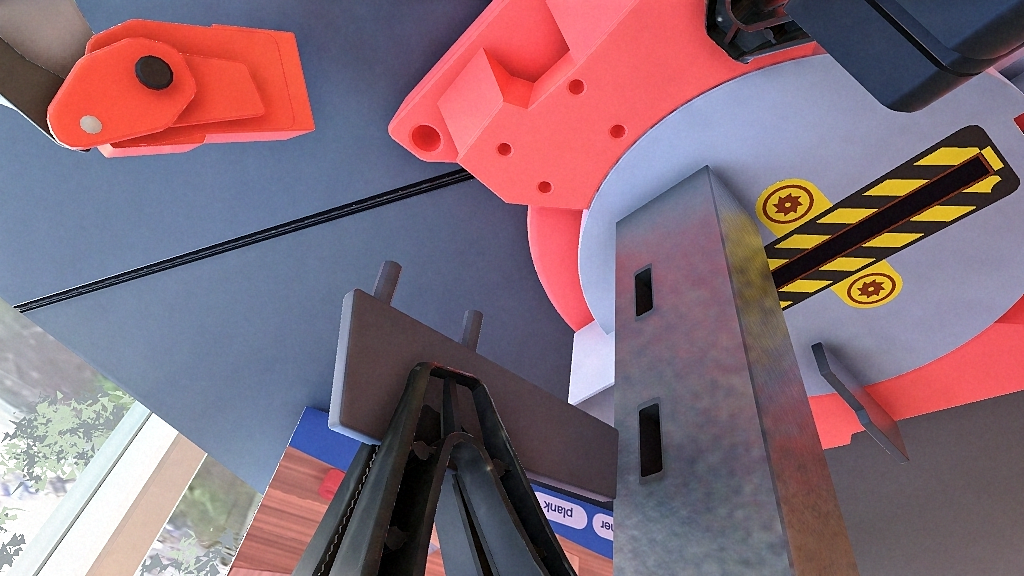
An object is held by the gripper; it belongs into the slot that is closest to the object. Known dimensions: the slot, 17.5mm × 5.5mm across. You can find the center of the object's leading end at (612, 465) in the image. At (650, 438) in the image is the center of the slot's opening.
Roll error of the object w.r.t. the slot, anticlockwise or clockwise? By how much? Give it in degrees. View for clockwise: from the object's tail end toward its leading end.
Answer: Clockwise, 9.0°
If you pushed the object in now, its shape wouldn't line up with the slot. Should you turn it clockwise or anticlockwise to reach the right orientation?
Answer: Turn it anticlockwise.
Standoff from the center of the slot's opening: 6.0 mm
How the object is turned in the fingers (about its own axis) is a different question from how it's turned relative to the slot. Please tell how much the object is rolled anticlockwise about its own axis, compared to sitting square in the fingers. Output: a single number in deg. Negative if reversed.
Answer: -9.9
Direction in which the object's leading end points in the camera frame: [0.74, 0.46, 0.49]
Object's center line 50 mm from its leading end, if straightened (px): (435, 336)
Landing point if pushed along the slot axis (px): (629, 478)
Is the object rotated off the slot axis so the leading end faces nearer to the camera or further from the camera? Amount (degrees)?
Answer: Further, 4.3°
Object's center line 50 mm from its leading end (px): (419, 374)
